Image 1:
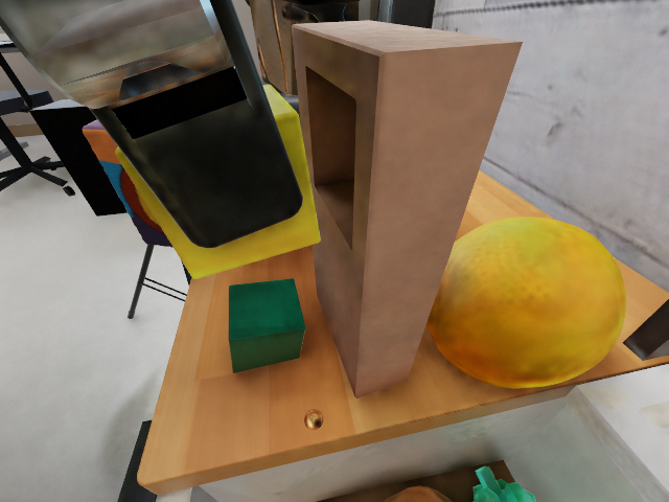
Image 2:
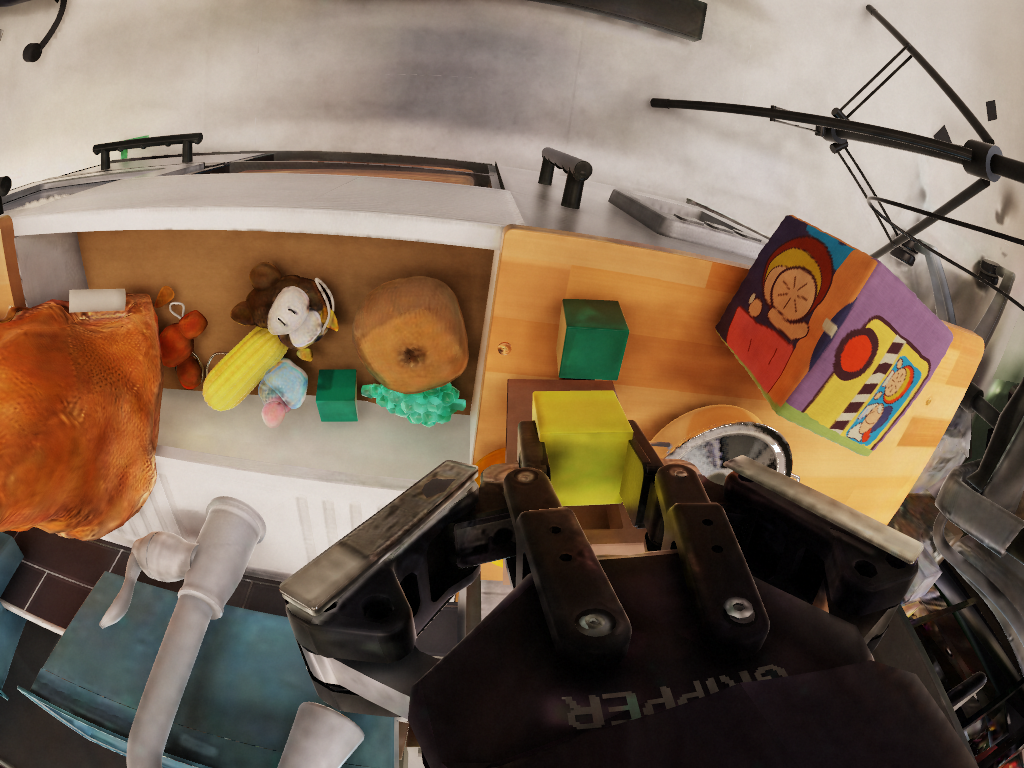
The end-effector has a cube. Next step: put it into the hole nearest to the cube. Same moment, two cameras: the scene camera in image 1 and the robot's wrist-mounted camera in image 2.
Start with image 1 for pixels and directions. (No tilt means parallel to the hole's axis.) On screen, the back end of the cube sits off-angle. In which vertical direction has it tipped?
Down

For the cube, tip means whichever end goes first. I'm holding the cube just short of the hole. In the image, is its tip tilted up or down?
Up
